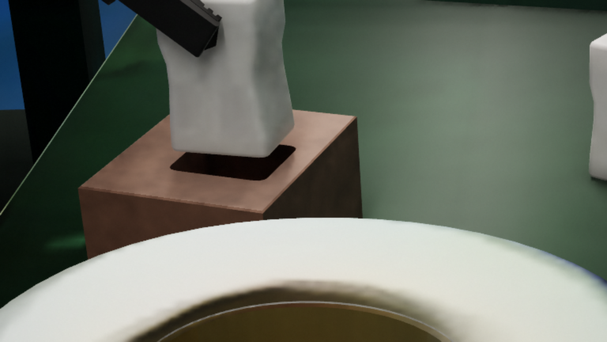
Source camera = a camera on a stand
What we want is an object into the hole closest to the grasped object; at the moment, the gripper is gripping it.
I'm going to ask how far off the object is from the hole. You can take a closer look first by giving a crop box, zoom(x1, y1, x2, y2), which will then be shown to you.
zoom(100, 0, 350, 250)
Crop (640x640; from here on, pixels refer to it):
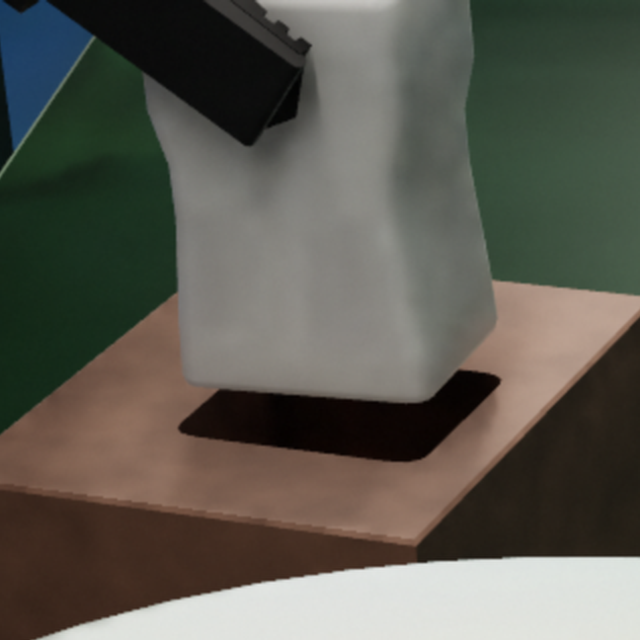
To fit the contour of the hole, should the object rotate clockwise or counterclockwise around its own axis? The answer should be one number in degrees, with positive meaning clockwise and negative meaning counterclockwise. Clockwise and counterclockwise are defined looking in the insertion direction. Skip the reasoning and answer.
3
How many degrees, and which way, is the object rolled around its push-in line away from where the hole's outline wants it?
3° counterclockwise.
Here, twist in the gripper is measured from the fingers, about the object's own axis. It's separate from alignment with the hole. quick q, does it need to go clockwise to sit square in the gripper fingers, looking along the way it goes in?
yes
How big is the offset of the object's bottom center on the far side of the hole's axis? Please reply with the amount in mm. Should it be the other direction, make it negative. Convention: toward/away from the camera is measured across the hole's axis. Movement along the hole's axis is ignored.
1.4
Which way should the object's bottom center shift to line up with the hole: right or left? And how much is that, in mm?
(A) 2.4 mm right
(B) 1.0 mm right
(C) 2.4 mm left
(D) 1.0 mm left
D
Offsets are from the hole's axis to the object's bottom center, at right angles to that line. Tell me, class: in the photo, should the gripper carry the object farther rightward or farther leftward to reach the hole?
It should carry it farther leftward.
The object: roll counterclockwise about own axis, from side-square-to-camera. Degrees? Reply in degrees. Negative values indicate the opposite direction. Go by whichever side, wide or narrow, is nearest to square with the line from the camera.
-25
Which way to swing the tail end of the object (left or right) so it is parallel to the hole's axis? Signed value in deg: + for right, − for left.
1
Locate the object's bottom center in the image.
(342, 357)
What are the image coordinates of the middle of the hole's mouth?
(340, 404)
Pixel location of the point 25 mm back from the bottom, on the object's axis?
(325, 204)
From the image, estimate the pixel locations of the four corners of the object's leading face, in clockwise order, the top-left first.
(177, 390), (263, 309), (504, 325), (426, 409)
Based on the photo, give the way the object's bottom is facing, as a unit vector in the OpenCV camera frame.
[0.08, 0.91, 0.41]
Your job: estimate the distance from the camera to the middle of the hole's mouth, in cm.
60.9 cm
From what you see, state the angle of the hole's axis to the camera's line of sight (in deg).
66
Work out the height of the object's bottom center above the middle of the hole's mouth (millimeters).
7.0
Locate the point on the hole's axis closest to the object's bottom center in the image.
(336, 361)
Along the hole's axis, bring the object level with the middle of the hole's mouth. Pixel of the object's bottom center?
(346, 399)
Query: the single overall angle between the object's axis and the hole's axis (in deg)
1
